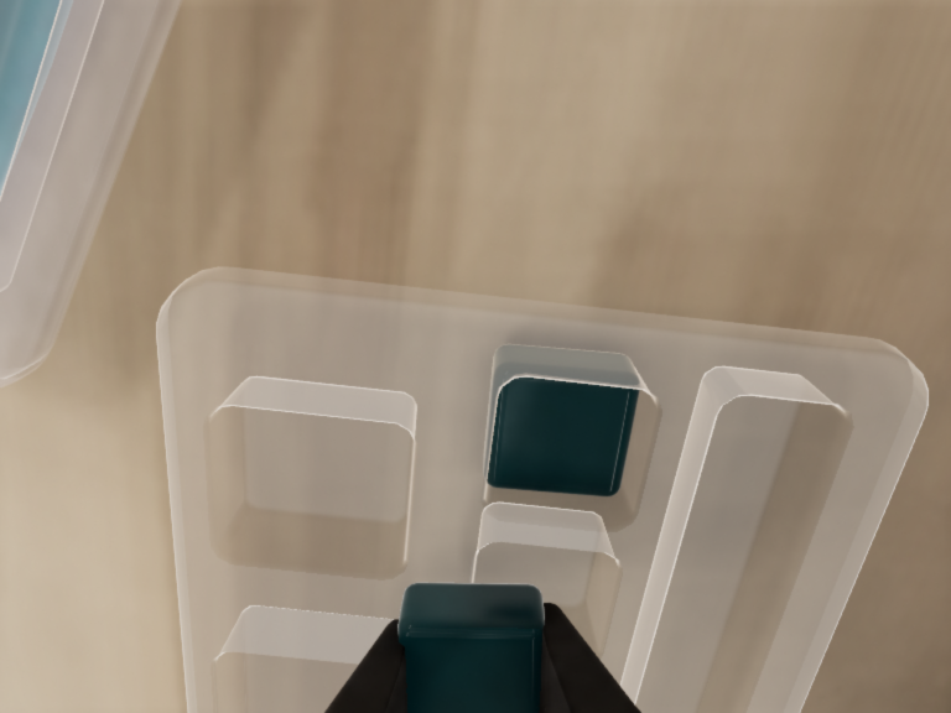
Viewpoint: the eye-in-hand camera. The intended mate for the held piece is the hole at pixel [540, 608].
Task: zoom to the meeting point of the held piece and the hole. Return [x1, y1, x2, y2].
[230, 173, 770, 713]
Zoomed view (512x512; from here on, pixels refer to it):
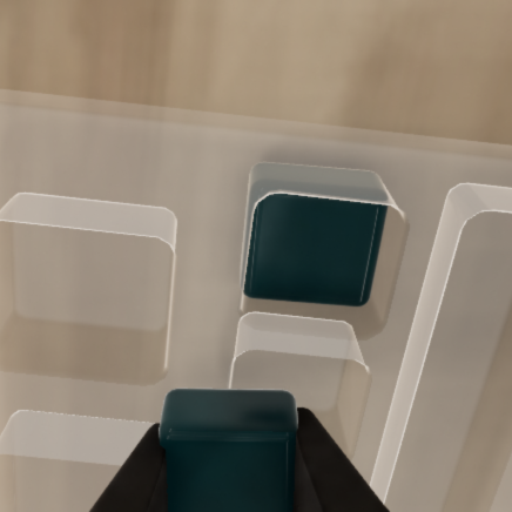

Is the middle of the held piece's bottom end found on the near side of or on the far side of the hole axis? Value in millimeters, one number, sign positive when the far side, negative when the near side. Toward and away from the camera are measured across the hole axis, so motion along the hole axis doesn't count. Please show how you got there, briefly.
Leading end at x=230, y=432, hole at x=293, y=412
Gap along the axis ≈ 3.0 mm
Pushed straight in, it lands at x=231, y=419
Its miss has a component of 5.8 px to the far side
Scale that way ≈ 4.64 px/mm
Offset = 5.8 / 4.64 = 1.2 mm
Answer: +1.2

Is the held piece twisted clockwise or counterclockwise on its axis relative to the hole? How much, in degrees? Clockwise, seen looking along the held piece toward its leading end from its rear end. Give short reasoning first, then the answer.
Across its leading end, its midline runs from x=168, y=432 to x=293, y=433
Matched to the hole, that would run from x=168, y=426 to x=292, y=439
So it's rolled about 7° counterclockwise
Answer: 7 deg counterclockwise

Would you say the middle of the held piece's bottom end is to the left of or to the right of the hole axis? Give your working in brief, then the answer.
Leading end at x=230, y=432, hole at x=293, y=412
Gap along the axis ≈ 3.0 mm
Pushed straight in, it lands at x=231, y=419
Its miss has a component of 62.6 px left
Scale that way ≈ 6.08 px/mm
Offset = 62.6 / 6.08 = 10.3 mm
Answer: Left

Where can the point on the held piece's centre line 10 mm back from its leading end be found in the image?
x=228, y=483

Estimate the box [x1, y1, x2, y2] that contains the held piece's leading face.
[165, 382, 295, 480]

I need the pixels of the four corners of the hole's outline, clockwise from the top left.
x=234, y=349, x=374, y=363, x=348, y=470, x=218, y=457

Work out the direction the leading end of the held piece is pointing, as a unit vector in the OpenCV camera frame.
[0.03, -0.40, 0.92]

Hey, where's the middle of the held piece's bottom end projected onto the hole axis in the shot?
x=294, y=426
